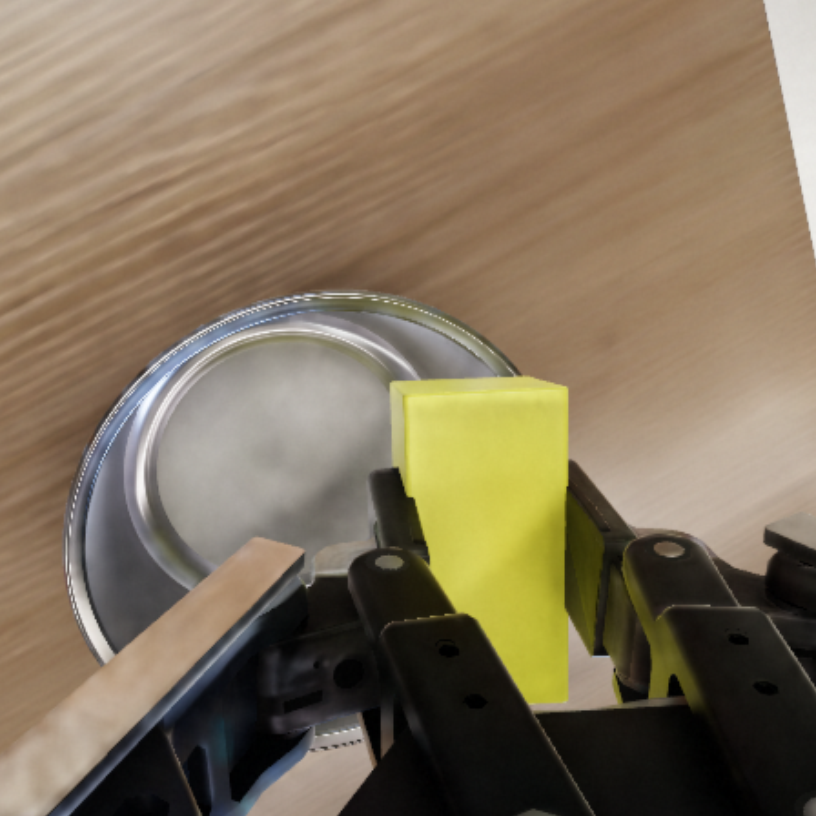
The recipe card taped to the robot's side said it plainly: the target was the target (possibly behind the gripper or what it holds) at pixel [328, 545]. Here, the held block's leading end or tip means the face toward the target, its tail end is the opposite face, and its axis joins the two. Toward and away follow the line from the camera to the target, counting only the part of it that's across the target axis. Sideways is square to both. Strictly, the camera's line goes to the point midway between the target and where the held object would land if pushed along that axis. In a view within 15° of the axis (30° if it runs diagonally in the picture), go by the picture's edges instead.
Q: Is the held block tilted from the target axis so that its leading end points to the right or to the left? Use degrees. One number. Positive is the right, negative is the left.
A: 4

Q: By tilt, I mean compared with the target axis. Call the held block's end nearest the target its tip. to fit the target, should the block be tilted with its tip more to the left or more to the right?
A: left

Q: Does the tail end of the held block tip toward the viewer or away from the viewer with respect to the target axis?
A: Toward

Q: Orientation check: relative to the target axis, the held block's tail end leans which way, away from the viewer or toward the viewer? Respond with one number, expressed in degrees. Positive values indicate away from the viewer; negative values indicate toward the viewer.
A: -17
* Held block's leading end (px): (461, 515)
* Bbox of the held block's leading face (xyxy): [389, 374, 530, 649]
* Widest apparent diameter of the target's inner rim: 487 px
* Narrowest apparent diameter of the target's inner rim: 422 px
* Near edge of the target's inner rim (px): (183, 355)
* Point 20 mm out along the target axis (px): (352, 589)
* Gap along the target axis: 15.5 mm
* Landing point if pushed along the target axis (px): (435, 486)
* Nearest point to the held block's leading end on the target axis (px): (346, 578)
